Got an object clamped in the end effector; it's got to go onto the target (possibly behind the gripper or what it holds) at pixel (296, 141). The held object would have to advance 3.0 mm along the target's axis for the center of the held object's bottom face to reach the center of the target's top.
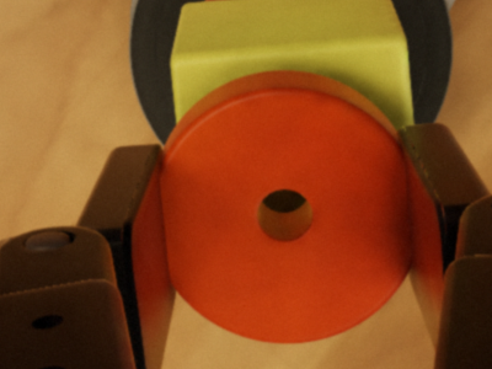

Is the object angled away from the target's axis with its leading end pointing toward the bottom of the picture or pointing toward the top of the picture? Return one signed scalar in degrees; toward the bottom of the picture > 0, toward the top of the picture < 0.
-8
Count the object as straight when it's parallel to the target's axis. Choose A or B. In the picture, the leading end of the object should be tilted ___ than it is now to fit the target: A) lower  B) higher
A
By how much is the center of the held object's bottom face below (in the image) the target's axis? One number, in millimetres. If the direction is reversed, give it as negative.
6.6
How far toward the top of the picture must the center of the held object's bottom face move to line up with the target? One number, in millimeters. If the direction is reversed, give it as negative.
6.6
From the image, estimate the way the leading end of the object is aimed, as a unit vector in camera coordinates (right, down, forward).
[0.05, -0.19, 0.98]
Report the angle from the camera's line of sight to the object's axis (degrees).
22
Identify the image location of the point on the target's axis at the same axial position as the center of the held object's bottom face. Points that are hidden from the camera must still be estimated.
[296, 145]
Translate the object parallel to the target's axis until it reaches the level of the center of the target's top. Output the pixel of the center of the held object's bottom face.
[283, 186]
